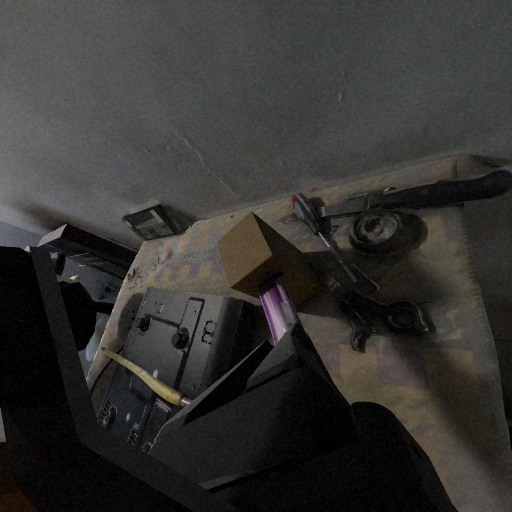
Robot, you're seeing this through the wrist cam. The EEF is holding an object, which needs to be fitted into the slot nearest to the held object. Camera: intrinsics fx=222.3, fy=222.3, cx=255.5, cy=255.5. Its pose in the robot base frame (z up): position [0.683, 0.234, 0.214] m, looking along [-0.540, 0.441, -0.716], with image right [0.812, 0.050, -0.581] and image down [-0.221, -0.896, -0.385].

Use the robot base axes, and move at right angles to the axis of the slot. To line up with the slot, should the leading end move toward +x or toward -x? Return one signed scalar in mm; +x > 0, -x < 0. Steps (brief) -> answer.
Move to the right ≈ 2.4 mm, along [0.84, 0.39, -0.38]
Move away from the viewer ≈ 2.1 mm, along [-0.34, -0.16, -0.93]
x: 2.4 × 0.84 + 2.1 × -0.34 = 1.3 mm
So: +1.3

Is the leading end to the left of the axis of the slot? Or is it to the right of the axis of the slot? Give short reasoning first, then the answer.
Leading end at (268, 284), slot at (270, 280)
Gap along the axis ≈ 3.6 mm
Pushed straight in, it lands at (267, 280)
Its miss has a component of 2.9 px to the left
Scale that way ≈ 1.22 px/mm
Offset = 2.9 / 1.22 = 2.4 mm
So: Left

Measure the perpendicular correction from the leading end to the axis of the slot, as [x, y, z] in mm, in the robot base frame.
[1.3, 0.6, -2.8]

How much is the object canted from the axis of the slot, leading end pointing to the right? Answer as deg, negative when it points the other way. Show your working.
Leading end at (268, 284)
30 mm back along its center line: (280, 317)
If it were straight, that would be at (282, 317)
The difference has a component of 1.8 px to the left
At about 1.39 px/mm, that's 1.8 / 1.39 = 1.3 mm
Its tail end leans asin(1.3 / 30) = 2° that way, so its leading end points to the right
So: +2

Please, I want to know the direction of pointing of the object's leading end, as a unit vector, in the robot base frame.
[-0.41, 0.91, -0.07]

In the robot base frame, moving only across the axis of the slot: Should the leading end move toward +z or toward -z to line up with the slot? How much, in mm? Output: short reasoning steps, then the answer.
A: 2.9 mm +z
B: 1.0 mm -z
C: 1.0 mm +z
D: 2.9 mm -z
Move to the right ≈ 2.4 mm, along [0.84, 0.39, -0.38]
Move away from the viewer ≈ 2.1 mm, along [-0.34, -0.16, -0.93]
z: 2.4 × -0.38 + 2.1 × -0.93 = -2.9 mm
So: D

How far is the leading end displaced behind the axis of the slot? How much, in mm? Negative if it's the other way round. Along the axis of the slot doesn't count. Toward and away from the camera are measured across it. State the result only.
-2.1

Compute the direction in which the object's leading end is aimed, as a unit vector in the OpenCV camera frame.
[-0.24, -0.70, 0.67]
